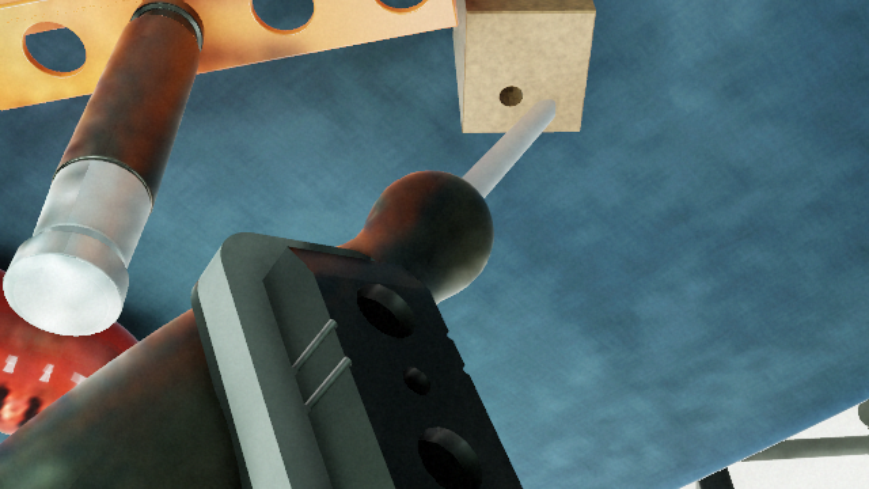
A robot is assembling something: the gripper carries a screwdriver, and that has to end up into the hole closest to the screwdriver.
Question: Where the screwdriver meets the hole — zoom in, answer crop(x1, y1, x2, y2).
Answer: crop(450, 0, 660, 210)
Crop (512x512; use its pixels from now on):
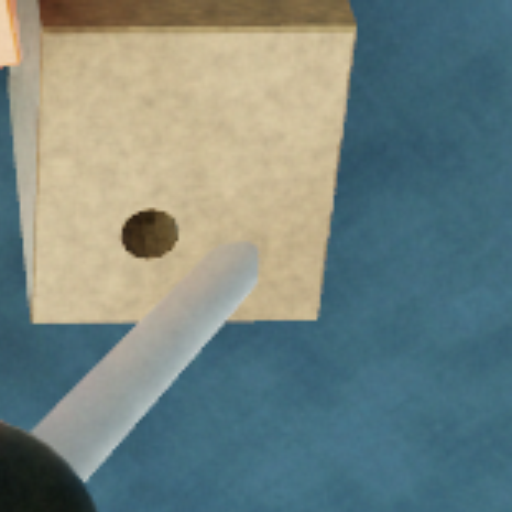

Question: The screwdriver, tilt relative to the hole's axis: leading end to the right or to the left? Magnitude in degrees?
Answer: 17 degrees right

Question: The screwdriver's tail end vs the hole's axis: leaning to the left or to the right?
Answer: Left

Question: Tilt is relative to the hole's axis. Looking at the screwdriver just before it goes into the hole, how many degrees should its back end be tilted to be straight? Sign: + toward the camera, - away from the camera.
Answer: -22°

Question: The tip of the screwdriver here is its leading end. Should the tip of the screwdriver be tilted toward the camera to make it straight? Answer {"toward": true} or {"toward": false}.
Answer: {"toward": true}

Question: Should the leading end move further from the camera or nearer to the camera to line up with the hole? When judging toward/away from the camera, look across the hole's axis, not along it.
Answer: Further

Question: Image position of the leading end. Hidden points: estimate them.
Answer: (246, 253)

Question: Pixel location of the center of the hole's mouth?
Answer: (149, 234)

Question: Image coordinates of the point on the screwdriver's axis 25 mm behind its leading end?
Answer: (184, 320)

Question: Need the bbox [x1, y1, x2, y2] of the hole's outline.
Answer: [120, 208, 178, 259]

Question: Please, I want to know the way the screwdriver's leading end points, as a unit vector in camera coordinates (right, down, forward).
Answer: [0.34, -0.38, 0.86]

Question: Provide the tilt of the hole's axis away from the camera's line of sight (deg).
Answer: 32

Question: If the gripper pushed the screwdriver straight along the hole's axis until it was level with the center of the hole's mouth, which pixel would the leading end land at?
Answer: (230, 186)
